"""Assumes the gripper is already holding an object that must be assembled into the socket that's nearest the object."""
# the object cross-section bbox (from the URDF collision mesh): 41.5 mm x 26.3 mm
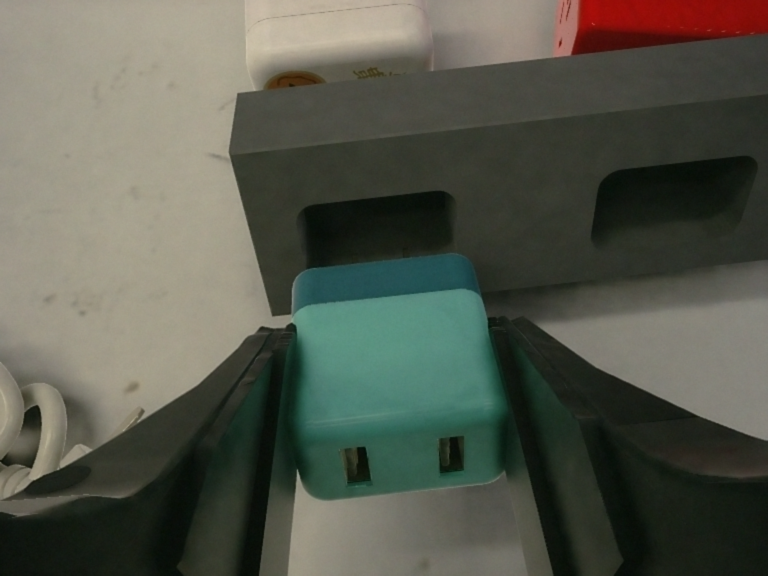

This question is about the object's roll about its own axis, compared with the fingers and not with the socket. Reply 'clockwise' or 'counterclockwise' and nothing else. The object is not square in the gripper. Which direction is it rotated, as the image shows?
counterclockwise

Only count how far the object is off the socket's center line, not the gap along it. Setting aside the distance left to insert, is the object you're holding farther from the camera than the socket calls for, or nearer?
Nearer
